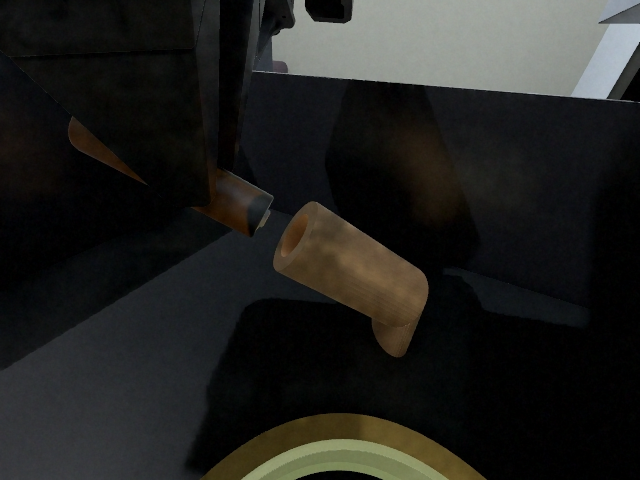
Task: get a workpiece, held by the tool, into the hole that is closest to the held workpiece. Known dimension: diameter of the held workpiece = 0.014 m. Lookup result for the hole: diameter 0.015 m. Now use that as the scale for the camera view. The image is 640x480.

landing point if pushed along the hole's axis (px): (293, 235)
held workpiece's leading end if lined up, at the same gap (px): (267, 219)
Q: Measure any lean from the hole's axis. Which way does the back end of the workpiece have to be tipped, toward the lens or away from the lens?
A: Toward the lens
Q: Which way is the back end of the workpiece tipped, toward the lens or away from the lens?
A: Away from the lens
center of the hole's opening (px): (294, 235)
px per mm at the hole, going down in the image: 3.2
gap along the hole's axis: 10 mm
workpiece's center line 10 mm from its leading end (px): (235, 203)
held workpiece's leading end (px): (266, 219)
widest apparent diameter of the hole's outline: 48 px
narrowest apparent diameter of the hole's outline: 15 px
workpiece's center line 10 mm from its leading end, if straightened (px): (236, 202)
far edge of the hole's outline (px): (288, 231)
